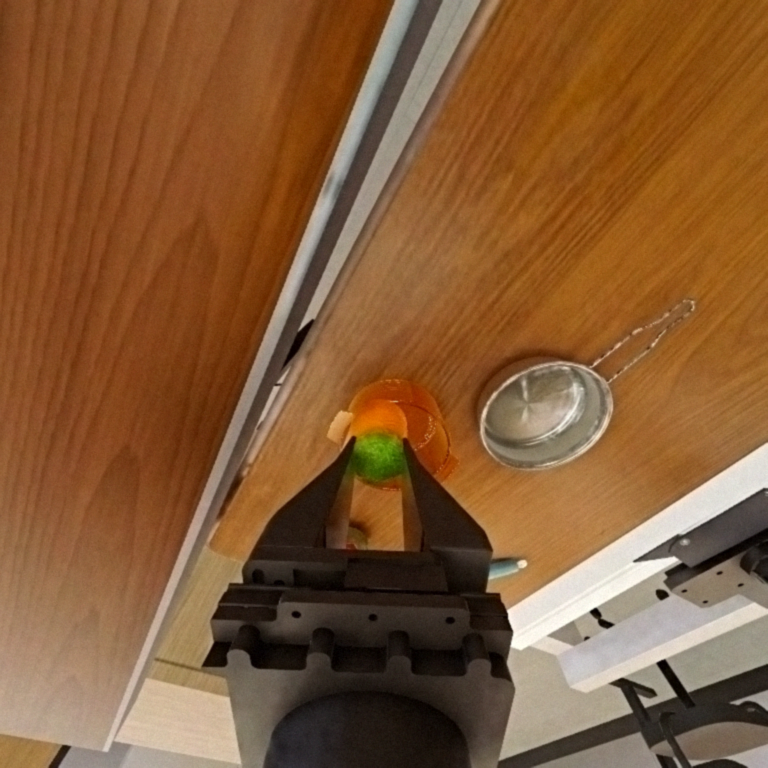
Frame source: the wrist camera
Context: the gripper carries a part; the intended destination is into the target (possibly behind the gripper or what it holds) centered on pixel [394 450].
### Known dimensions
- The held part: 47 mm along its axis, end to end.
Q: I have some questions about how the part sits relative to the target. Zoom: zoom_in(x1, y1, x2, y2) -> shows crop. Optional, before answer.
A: zoom_in(250, 250, 520, 520)
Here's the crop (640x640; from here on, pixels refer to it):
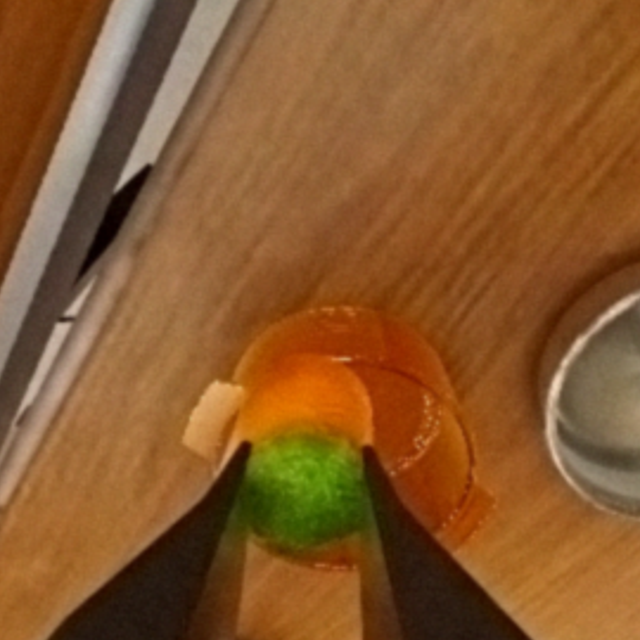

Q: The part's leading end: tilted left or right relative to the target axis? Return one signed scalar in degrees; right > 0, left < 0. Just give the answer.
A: +0.2

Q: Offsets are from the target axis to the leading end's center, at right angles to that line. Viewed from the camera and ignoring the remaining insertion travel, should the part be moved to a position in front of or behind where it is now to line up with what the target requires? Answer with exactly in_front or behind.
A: behind

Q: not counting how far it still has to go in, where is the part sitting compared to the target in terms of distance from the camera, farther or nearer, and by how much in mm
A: nearer, 26.4 mm

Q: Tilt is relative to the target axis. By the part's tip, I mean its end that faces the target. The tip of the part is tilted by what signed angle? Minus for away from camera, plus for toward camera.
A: -7.9°

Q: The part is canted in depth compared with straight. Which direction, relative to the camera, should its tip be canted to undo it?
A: Toward the camera

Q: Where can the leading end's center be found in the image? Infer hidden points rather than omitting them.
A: [306, 412]

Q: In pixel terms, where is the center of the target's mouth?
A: [342, 474]

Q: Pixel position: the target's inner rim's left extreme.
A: [216, 473]

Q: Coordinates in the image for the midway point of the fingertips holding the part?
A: [310, 464]

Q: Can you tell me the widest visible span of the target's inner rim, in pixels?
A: 252

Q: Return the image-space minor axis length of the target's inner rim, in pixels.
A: 200

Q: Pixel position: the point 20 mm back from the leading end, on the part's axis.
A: [304, 446]

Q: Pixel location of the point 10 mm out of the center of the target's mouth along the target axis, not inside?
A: [342, 495]

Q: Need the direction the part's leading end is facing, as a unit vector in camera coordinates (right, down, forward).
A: [0.01, -0.31, 0.95]

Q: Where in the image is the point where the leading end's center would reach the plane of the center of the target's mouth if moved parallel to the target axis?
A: [306, 403]
